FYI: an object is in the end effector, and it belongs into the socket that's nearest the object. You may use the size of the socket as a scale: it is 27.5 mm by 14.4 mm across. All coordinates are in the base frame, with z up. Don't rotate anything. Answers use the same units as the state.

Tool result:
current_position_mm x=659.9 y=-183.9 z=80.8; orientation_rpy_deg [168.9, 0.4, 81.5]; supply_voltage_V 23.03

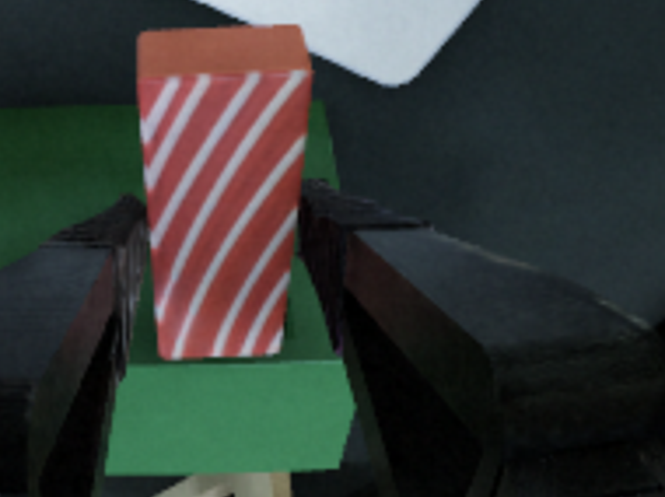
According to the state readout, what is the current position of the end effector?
x=659.9 y=-183.9 z=80.8
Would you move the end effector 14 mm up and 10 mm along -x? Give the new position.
x=649.9 y=-183.9 z=94.8
